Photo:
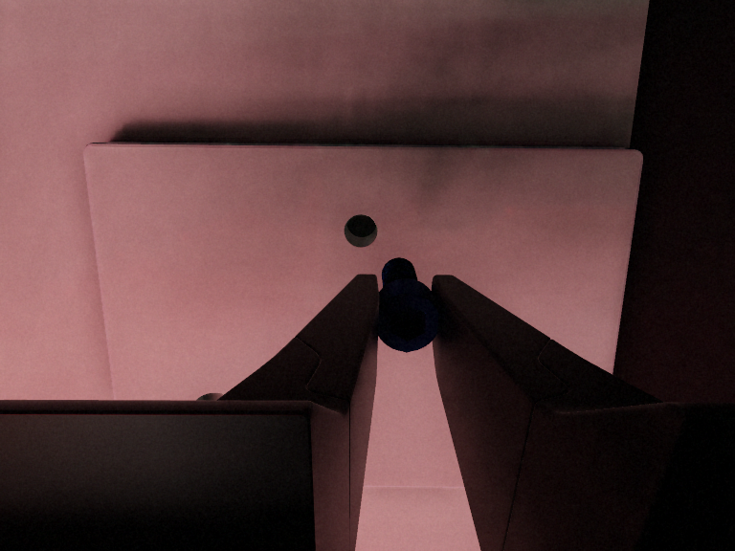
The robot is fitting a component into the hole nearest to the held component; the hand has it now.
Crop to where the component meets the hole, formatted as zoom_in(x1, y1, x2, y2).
zoom_in(300, 190, 460, 350)
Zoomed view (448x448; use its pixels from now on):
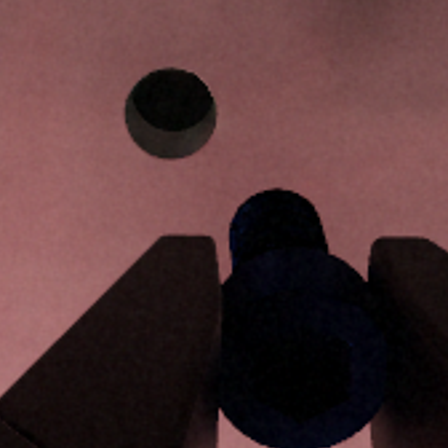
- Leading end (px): (275, 231)
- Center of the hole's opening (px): (171, 114)
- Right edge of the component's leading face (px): (322, 231)
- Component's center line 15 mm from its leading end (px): (287, 297)
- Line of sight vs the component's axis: 20°
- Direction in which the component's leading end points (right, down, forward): [-0.01, -0.34, 0.94]
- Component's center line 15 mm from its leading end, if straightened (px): (285, 281)
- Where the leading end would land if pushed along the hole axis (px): (264, 177)

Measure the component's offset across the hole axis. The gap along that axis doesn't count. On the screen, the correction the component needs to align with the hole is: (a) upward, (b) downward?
(a) upward

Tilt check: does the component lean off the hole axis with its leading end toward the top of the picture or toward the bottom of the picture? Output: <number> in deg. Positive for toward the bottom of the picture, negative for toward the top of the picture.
-5

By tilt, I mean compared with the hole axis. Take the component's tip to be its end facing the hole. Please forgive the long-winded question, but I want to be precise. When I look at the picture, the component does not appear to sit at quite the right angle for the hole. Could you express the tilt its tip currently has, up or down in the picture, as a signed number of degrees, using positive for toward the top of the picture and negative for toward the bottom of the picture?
+5°

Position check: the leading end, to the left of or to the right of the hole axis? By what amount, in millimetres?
9.4 mm right

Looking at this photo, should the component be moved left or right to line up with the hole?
It should be moved left.
